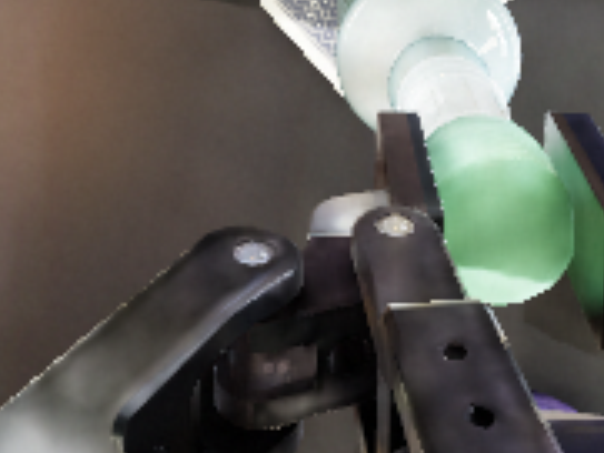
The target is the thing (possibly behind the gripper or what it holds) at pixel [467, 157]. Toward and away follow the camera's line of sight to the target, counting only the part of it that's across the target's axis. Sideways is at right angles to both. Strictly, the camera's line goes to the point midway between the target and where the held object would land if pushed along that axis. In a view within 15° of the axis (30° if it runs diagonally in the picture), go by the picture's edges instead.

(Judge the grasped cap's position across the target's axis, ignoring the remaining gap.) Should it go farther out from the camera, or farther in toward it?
Farther out from the camera, 2 mm.

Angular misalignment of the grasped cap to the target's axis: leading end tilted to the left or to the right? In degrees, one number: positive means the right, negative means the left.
-1.2
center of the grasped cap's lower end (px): (477, 179)
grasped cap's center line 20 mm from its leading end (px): (498, 226)
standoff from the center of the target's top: 14 mm
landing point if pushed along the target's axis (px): (465, 148)
